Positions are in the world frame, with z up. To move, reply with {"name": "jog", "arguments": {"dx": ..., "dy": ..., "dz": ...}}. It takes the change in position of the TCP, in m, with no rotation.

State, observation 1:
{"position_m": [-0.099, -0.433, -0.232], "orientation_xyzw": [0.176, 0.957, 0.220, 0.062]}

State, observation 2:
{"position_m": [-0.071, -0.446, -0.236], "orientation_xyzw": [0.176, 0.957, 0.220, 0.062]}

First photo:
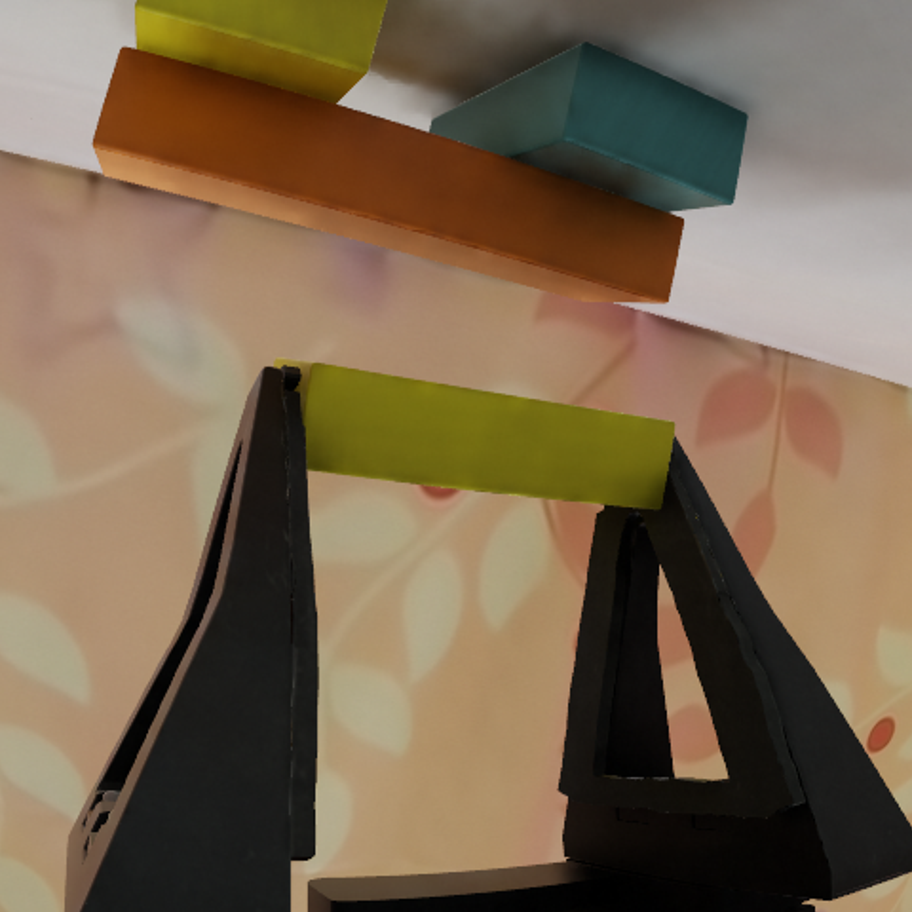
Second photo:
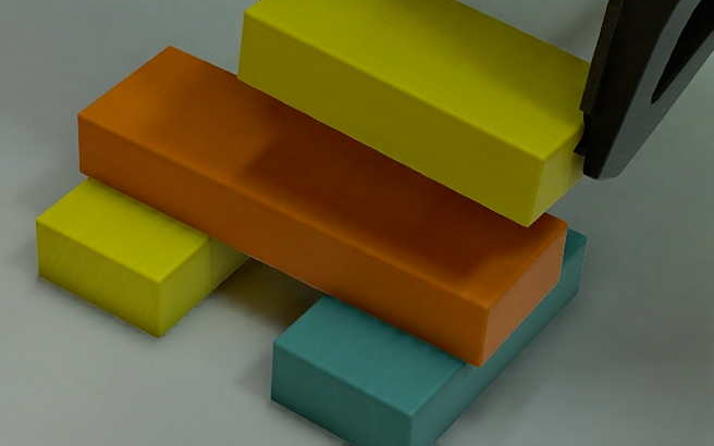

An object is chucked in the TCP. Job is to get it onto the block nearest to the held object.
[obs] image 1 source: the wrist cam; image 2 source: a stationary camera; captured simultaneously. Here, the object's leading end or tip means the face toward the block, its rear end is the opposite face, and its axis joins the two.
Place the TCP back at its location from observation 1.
{"name": "jog", "arguments": {"dx": -0.028, "dy": 0.013, "dz": 0.004}}
